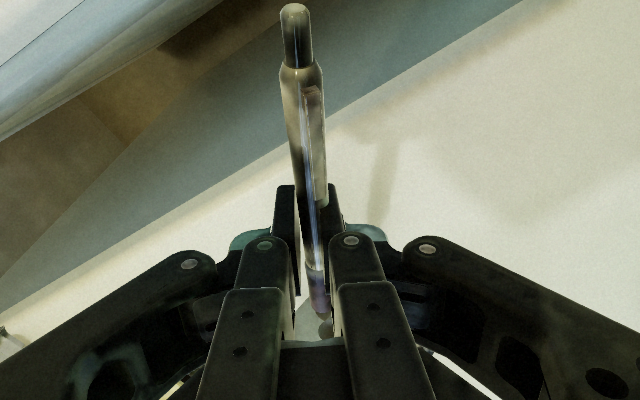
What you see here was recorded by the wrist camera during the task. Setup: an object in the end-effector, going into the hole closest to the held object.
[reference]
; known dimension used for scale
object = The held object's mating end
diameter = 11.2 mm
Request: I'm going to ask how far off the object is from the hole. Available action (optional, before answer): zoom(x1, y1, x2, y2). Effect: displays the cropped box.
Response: zoom(250, 270, 370, 390)
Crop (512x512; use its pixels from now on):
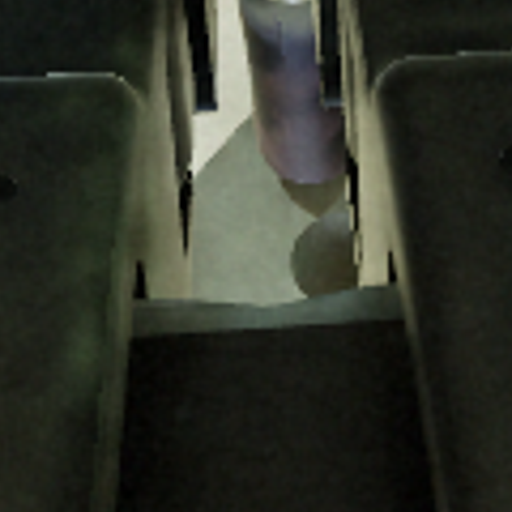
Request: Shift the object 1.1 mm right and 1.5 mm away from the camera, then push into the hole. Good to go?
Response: Not yet. Tilt the object's tail end 4.6° left, pivoting on its leading end. Then make that move, and guide it straight in.
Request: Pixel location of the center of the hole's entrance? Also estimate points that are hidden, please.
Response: [340, 259]
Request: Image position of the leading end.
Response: [317, 206]
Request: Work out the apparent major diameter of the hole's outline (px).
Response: 101 px
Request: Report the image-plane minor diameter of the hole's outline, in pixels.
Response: 95 px
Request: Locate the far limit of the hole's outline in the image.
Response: [328, 213]
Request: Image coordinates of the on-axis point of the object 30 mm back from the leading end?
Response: [304, 64]
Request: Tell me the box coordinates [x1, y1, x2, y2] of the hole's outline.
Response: [291, 212, 390, 308]
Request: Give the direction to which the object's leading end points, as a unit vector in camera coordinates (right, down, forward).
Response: [0.05, 0.67, 0.74]
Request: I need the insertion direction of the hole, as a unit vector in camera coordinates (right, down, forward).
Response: [0.13, 0.66, 0.74]
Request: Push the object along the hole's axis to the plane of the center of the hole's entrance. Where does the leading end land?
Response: [334, 274]
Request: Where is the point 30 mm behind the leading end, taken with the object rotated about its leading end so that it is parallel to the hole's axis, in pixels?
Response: [280, 68]
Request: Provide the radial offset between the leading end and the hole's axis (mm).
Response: 1.9 mm
